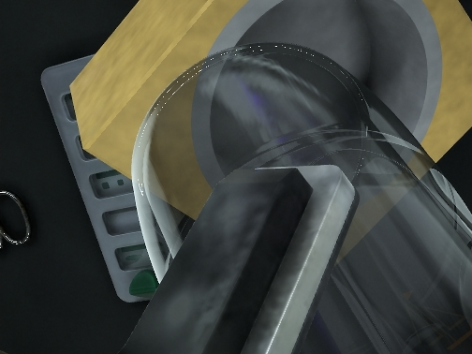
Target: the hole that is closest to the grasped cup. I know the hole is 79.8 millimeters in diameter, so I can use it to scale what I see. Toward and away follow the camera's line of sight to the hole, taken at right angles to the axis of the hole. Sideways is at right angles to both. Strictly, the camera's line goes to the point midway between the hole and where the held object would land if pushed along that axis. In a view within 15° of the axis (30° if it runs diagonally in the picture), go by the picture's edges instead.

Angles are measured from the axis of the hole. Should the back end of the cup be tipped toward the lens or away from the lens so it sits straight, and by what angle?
Away from the lens, 2°
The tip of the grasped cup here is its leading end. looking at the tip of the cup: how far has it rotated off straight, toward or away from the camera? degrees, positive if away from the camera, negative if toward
+2°
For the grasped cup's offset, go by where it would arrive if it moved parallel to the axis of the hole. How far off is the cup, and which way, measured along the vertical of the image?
27.5 mm toward the bottom
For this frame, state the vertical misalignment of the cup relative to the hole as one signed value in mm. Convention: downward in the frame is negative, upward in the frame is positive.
-27.5 mm
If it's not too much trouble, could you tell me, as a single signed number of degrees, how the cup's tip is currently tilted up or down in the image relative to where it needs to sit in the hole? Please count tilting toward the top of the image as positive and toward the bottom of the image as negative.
+5°
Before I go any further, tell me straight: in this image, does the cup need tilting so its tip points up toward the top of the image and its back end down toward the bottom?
No
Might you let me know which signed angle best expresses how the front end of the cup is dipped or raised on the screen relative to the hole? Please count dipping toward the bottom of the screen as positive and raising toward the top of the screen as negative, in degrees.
-5°
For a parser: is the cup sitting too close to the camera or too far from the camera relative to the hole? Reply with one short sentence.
It is too close to the camera.
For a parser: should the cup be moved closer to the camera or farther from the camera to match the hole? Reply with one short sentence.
It should be moved farther from the camera.
